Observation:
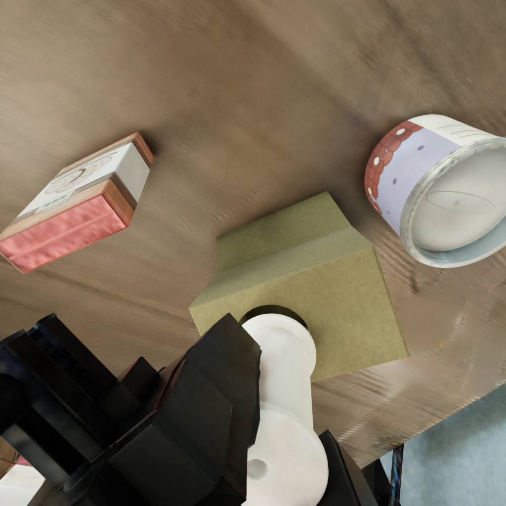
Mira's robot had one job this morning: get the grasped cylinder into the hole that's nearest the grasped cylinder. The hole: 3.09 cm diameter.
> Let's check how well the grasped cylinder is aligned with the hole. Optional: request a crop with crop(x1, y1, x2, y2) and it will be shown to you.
crop(170, 180, 460, 470)
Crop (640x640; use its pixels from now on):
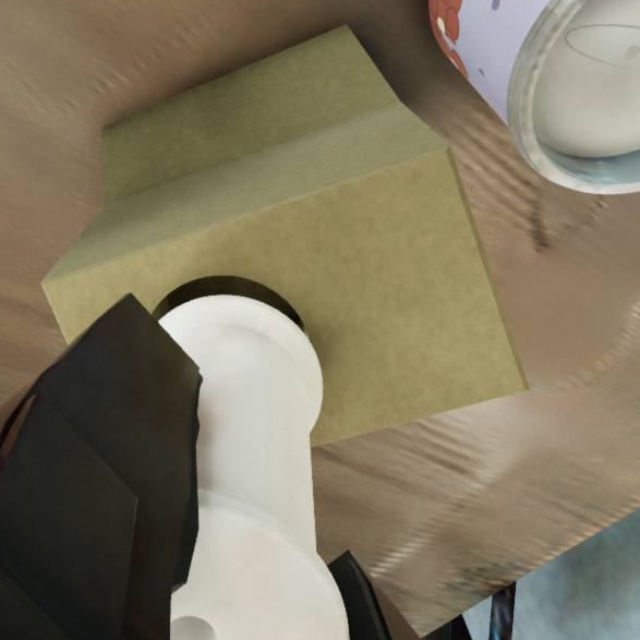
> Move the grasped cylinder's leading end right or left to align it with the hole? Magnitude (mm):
left, 1.1 mm
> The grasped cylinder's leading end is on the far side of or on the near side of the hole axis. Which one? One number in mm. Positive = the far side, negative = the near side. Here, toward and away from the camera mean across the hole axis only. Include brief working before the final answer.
Leading end at (228, 381), hole at (225, 355)
Gap along the axis ≈ 13.8 mm
Pushed straight in, it lands at (233, 342)
Its miss has a component of 13.9 px to the near side
Scale that way ≈ 5.05 px/mm
Offset = 13.9 / 5.05 = 2.8 mm
=> -2.8
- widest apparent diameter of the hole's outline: 171 px
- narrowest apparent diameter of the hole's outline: 154 px
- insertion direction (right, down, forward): [0.13, -0.22, 0.97]
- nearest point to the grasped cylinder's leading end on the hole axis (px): (219, 395)
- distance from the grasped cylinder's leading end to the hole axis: 3.0 mm
